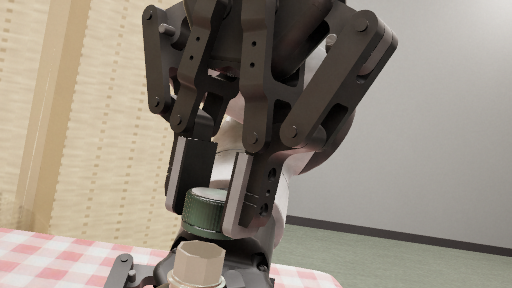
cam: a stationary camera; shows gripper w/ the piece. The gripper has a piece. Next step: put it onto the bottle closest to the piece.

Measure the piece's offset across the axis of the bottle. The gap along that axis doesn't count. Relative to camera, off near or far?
Near
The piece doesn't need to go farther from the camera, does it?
Yes, it does.
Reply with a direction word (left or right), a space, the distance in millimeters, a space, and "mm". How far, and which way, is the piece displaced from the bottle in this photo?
right 3 mm
